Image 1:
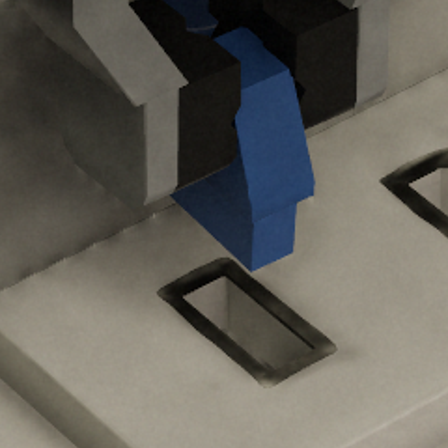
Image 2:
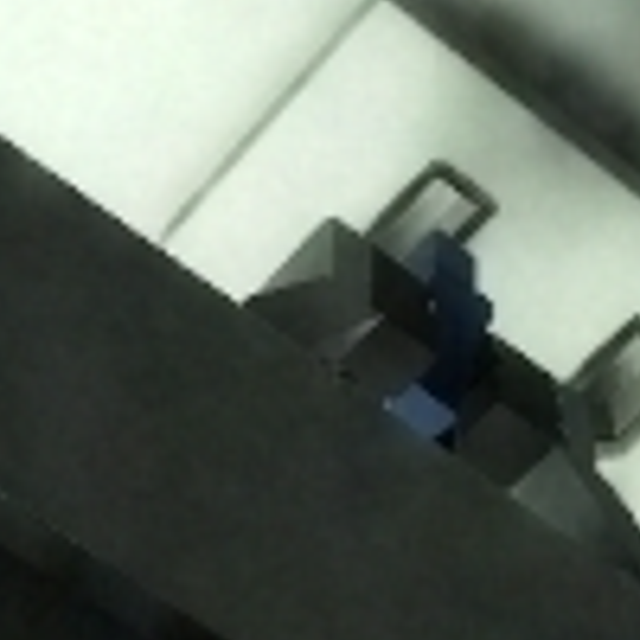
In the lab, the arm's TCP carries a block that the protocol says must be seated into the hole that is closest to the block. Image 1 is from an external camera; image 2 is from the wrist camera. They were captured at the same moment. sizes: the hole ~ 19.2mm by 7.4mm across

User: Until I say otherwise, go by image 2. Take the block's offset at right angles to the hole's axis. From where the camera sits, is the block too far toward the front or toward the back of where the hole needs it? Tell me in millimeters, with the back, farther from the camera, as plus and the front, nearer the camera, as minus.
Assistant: -2.1 mm
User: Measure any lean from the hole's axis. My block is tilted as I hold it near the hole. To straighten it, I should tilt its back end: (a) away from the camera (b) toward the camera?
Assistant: b
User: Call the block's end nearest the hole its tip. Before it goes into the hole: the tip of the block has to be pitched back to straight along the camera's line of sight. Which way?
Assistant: Away from the lens
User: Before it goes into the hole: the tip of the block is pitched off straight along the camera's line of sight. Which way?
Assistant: Toward the lens
